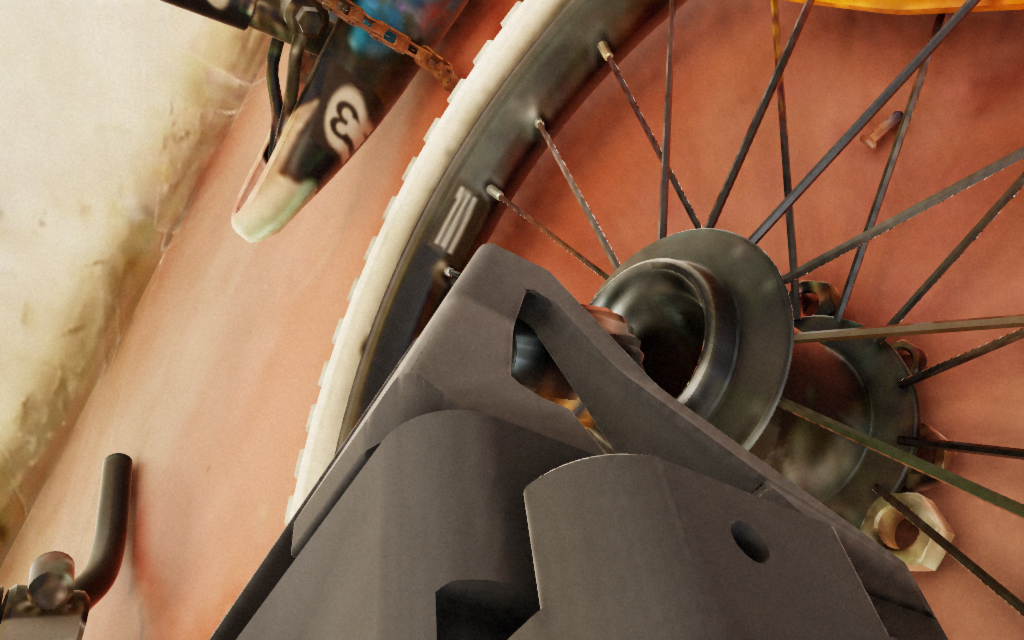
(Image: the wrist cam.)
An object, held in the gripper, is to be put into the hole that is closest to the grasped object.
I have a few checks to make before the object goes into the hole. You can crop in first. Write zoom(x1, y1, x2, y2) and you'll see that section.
zoom(390, 150, 780, 540)
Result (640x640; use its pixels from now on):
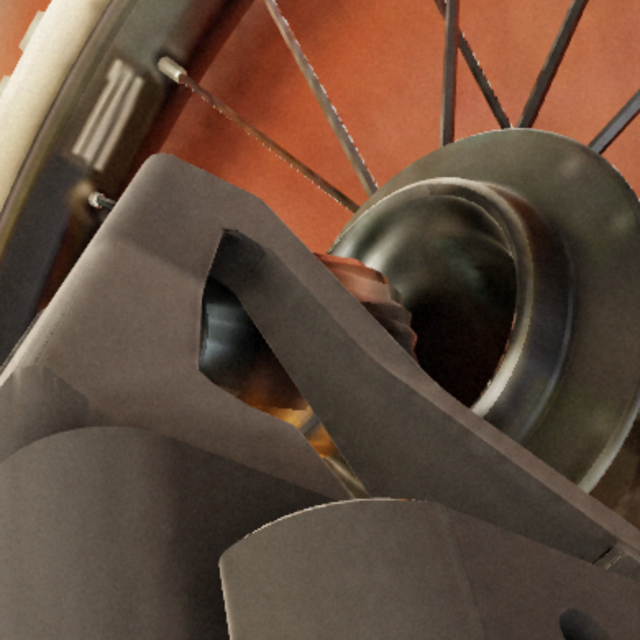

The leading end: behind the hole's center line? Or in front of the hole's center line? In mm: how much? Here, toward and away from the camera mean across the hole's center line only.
0.3 mm behind

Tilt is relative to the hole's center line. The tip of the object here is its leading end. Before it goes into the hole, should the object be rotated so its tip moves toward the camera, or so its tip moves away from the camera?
It should be rotated so its tip moves toward the camera.

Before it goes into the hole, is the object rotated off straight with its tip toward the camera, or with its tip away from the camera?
It's rotated with its tip away from the camera.

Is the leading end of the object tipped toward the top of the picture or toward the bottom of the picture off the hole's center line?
up

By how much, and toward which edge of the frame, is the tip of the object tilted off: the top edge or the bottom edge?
11.8° toward the top edge

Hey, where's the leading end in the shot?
(349, 359)

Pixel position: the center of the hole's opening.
(397, 320)

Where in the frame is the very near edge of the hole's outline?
(495, 364)

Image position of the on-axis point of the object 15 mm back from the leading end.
(259, 347)

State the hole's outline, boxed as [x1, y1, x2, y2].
[298, 190, 514, 455]

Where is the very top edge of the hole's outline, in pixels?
(459, 193)

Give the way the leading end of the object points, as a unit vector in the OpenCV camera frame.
[0.75, 0.12, 0.65]

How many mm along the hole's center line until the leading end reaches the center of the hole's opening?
4.1 mm

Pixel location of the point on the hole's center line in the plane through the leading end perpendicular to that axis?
(375, 309)

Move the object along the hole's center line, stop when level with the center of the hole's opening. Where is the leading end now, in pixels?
(372, 369)
